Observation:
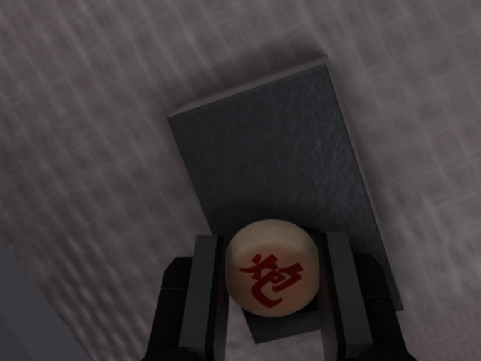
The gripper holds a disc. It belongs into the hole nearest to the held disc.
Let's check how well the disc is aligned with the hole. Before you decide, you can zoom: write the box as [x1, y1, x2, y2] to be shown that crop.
[150, 100, 380, 330]
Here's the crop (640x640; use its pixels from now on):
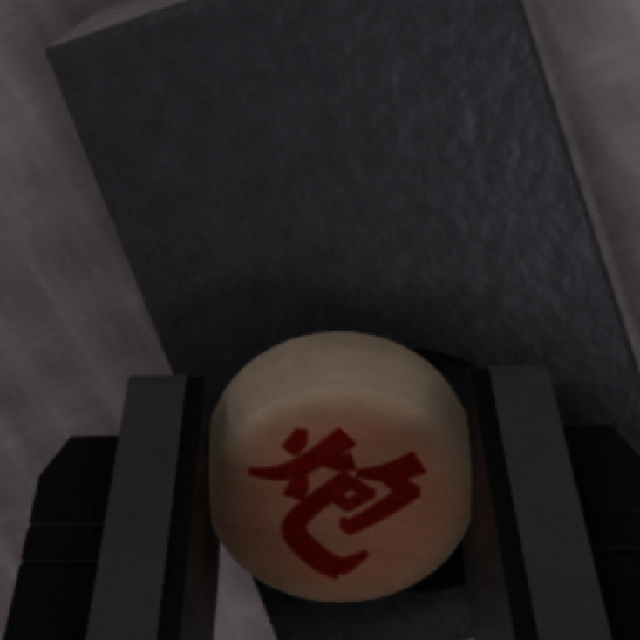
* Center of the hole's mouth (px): (409, 472)
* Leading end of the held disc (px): (337, 432)
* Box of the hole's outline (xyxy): [277, 348, 545, 592]
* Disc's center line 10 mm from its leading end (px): (340, 500)
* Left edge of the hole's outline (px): (277, 446)
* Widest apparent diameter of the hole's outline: 271 px
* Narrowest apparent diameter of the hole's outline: 242 px
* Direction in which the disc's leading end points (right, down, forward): [0.02, -0.47, 0.88]

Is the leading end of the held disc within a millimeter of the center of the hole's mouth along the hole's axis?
No
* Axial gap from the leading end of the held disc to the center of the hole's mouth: 7.0 mm
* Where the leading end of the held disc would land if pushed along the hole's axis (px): (345, 402)
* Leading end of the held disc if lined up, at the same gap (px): (404, 506)

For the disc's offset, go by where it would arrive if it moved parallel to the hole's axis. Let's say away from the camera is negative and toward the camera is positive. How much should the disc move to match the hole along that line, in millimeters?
-6.1 mm

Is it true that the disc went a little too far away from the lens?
No

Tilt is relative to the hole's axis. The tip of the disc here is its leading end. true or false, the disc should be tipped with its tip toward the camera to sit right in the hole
false

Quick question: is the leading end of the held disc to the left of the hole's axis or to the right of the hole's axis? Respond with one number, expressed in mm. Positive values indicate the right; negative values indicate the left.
-7.3

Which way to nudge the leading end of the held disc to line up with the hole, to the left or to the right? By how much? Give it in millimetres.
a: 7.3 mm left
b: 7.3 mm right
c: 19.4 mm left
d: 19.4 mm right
b
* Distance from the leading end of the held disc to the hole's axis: 9.5 mm
